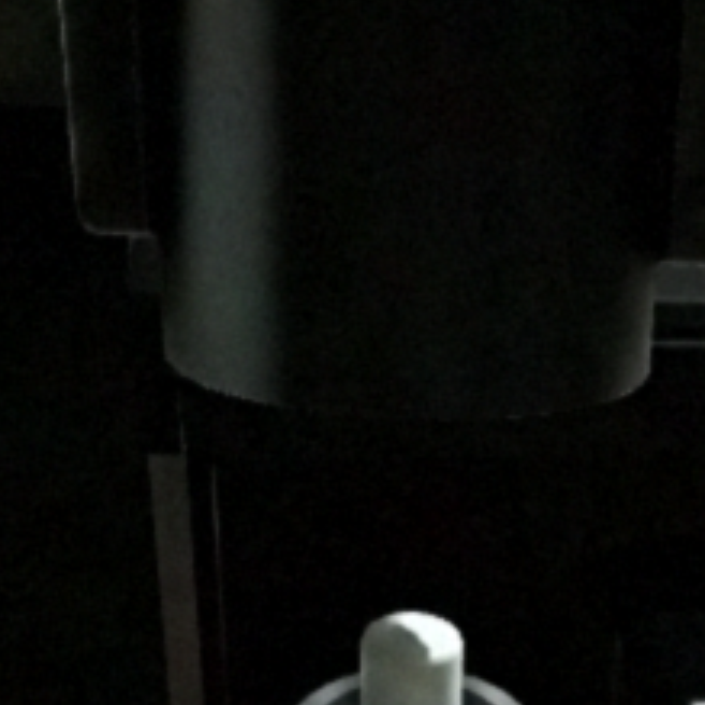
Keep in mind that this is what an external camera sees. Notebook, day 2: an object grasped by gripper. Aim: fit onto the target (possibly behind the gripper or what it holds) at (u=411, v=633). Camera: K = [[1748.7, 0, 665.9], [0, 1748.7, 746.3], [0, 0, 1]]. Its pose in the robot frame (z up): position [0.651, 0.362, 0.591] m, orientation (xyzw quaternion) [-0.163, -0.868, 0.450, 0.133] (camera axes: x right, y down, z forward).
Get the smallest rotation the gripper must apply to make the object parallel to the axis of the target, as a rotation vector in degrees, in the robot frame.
[-8, 3, 0]
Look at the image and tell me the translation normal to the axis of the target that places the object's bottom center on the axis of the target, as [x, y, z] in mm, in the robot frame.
[0.1, 0.4, 0.0]
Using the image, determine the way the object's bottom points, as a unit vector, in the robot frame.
[0.04, 0.14, -0.99]
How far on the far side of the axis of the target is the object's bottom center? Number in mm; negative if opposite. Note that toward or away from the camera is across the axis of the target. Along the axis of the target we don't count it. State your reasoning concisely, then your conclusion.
Bottom at (411, 356), target at (411, 633)
Gap along the axis ≈ 34.5 mm
Pushed straight on, it lands at (411, 631)
Its miss has a component of 1.7 px farther from the camera
Scale that way ≈ 4.32 px/mm
Offset = 1.7 / 4.32 = 0.4 mm
Answer: 0.4
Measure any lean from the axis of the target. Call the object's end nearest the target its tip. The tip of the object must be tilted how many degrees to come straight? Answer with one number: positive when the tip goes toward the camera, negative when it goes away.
-9°
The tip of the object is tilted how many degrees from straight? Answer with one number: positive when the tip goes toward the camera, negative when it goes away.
+9°
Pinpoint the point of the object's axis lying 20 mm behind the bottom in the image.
(412, 162)
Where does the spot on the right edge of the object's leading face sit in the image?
(647, 364)
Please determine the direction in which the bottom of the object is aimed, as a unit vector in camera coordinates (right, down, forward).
[-0.07, 0.90, 0.43]
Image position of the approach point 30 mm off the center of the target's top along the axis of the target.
(411, 396)
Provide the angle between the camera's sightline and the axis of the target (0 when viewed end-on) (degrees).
59
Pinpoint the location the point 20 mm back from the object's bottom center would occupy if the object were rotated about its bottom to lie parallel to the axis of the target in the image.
(412, 169)
